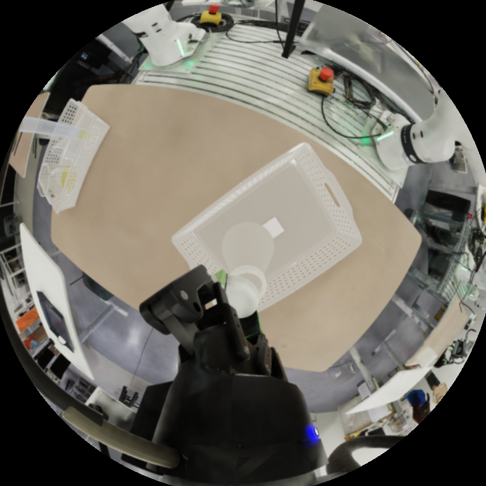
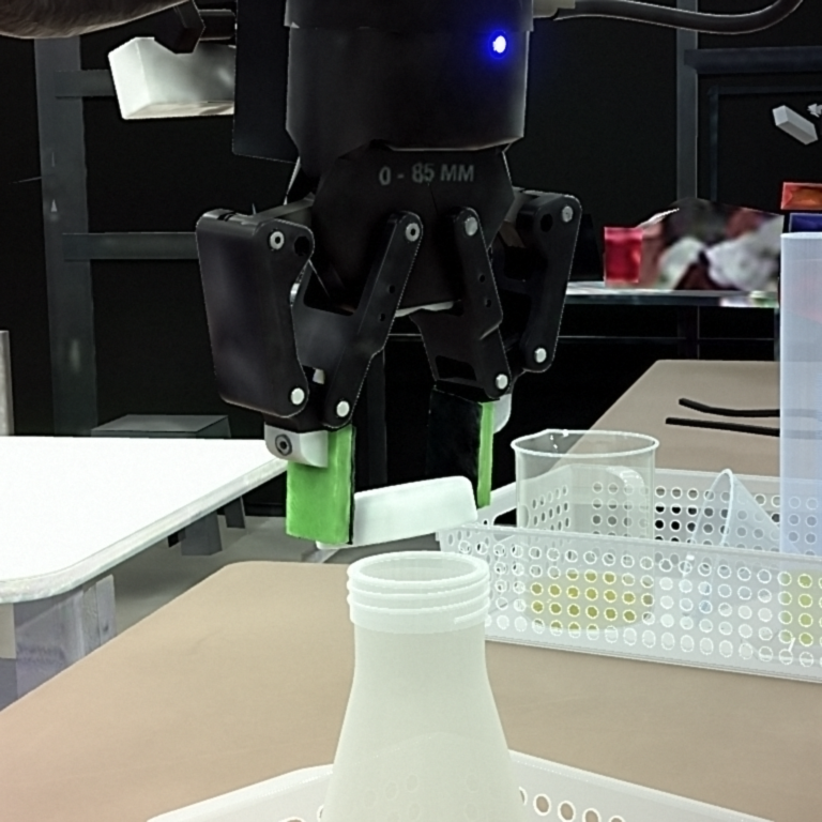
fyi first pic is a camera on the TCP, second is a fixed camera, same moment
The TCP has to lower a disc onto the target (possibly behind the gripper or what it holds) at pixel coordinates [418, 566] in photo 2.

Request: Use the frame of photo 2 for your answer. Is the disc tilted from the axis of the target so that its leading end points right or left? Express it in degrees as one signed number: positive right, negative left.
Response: 9

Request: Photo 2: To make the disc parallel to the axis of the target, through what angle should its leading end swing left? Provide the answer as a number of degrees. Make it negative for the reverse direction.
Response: 9

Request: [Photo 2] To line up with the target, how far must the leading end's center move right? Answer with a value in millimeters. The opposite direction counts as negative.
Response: 6.3

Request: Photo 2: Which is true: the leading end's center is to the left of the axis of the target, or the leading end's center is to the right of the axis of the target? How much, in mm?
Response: 6.3 mm left

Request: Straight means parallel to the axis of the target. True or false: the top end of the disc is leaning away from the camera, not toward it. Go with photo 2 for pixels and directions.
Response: True

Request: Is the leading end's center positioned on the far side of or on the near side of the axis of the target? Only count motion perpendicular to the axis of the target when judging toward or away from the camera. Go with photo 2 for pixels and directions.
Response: Far side
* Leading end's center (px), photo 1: (236, 294)
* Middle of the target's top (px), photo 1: (246, 287)
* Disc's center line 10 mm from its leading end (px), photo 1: (234, 299)
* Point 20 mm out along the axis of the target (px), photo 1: (246, 297)
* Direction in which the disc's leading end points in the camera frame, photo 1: [0.21, -0.39, 0.90]
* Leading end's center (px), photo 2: (397, 534)
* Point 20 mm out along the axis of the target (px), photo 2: (416, 504)
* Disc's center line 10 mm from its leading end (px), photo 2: (392, 504)
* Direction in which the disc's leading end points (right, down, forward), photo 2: [0.18, 0.98, 0.00]
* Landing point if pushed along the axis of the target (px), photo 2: (398, 559)
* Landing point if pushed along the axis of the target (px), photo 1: (236, 290)
